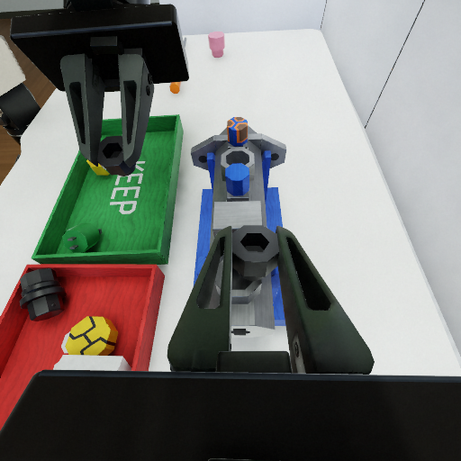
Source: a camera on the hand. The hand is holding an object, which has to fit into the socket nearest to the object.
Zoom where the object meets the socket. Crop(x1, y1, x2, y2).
crop(230, 210, 330, 310)
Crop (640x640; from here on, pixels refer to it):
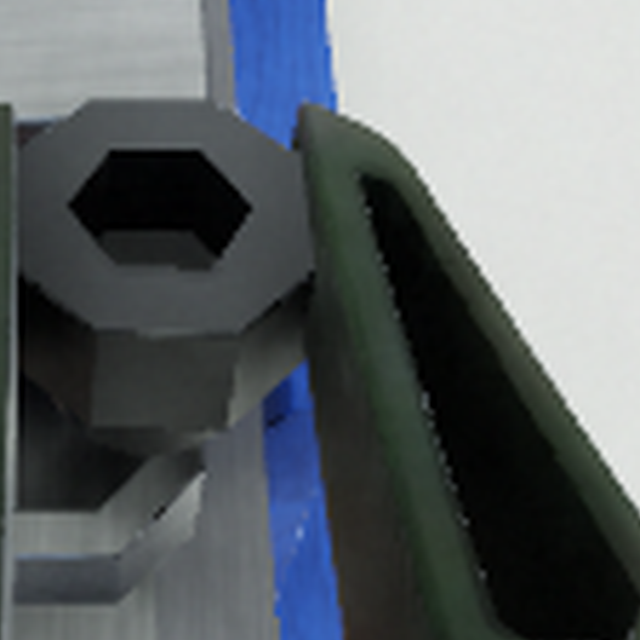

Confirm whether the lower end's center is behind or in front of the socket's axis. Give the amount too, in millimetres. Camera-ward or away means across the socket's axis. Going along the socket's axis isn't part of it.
behind, 1 mm

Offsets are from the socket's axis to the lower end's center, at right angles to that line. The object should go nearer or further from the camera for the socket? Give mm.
Nearer, 1 mm.

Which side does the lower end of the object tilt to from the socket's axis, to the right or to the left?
left

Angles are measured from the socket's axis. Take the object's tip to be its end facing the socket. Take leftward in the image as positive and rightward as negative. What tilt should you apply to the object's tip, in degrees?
-2°

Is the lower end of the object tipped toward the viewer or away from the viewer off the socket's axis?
toward
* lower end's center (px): [144, 375]
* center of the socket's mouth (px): [54, 412]
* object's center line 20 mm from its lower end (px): [159, 215]
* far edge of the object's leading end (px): [141, 300]
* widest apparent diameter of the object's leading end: 194 px
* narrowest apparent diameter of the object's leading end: 155 px
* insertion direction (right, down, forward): [0.05, 0.53, 0.85]
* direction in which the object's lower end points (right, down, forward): [0.00, 0.72, 0.69]
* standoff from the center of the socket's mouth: 5 mm
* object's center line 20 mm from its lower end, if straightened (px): [151, 270]
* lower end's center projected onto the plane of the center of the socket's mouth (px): [142, 397]
